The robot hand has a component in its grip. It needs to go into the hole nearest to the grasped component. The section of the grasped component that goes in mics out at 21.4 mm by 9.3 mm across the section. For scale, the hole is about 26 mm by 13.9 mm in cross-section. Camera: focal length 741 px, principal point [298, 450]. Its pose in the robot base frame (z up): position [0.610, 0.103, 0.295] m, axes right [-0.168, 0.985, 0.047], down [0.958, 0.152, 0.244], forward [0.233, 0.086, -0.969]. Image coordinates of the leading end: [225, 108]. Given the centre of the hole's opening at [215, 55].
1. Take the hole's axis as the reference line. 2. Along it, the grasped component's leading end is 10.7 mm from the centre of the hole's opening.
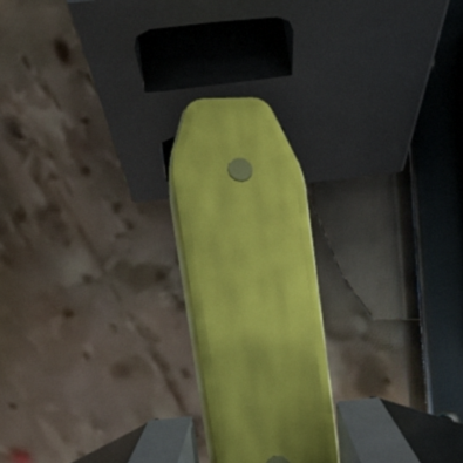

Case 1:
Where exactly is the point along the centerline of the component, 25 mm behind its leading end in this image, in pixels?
[244, 255]

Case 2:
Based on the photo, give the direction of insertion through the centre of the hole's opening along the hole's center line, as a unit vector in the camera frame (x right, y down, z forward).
[-0.15, -0.96, 0.23]

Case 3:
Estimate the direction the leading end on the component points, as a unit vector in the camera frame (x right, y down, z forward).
[-0.13, -0.99, 0.11]

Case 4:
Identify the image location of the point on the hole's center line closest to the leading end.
[223, 109]

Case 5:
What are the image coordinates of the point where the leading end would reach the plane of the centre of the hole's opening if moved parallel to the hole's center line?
[217, 54]

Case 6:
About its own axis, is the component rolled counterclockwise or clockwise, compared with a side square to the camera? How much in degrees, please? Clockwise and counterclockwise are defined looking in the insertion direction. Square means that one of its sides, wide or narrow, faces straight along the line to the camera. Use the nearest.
8° clockwise

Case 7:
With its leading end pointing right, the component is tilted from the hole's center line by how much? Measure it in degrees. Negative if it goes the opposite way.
1

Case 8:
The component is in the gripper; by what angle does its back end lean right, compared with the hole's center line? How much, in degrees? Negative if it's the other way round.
-1

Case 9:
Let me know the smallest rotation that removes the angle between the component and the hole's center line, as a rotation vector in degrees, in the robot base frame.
[2, -7, 1]

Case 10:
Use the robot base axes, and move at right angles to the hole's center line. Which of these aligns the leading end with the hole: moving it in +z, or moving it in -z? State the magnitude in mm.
0.1 mm -z

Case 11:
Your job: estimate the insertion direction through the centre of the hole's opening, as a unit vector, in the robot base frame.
[-0.84, -0.27, -0.47]

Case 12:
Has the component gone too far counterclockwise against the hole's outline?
No

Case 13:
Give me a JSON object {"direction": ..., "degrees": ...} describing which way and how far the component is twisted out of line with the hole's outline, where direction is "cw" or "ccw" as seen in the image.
{"direction": "cw", "degrees": 7}

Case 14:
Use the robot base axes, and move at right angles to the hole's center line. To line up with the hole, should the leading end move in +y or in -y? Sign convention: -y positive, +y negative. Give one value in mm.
0.2

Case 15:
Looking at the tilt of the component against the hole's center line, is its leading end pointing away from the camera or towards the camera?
Towards

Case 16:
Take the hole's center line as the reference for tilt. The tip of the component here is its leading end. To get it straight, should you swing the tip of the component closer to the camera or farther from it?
farther

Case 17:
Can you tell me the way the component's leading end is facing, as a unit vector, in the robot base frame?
[-0.90, -0.27, -0.35]

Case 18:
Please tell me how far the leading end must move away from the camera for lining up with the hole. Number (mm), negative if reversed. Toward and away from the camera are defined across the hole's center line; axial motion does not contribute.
0.2

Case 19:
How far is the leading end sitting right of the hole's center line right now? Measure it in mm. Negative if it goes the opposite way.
0.2
